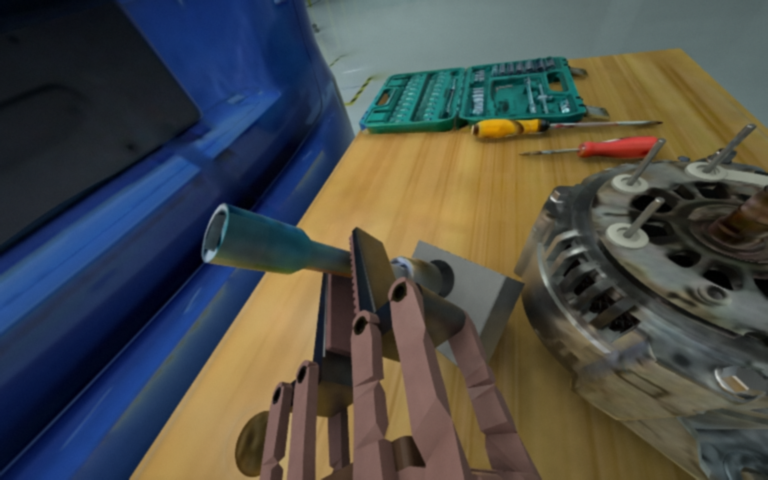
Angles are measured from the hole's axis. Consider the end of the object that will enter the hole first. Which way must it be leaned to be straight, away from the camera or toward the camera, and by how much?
Toward the camera, 4°

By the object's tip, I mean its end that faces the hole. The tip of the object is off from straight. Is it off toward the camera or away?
away

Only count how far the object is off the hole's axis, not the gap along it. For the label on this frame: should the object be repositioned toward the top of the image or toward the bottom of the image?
Top

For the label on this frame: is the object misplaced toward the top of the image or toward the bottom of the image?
Bottom

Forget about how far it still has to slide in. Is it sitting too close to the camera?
No
